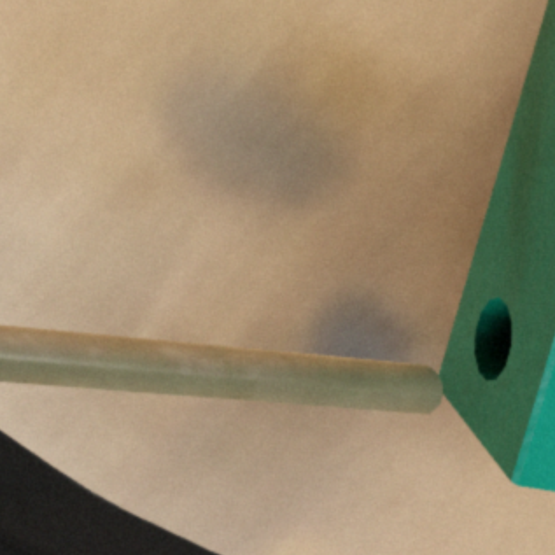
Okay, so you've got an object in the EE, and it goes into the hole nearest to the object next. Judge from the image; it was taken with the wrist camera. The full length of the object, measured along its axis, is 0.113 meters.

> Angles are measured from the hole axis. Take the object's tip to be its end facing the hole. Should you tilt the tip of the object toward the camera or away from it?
toward
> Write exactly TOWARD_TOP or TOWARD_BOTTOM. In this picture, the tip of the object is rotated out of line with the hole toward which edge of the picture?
TOWARD_TOP
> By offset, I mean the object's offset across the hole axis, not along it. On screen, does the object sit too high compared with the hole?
No
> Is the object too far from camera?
No
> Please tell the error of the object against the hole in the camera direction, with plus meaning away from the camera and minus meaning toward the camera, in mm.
-2.5 mm
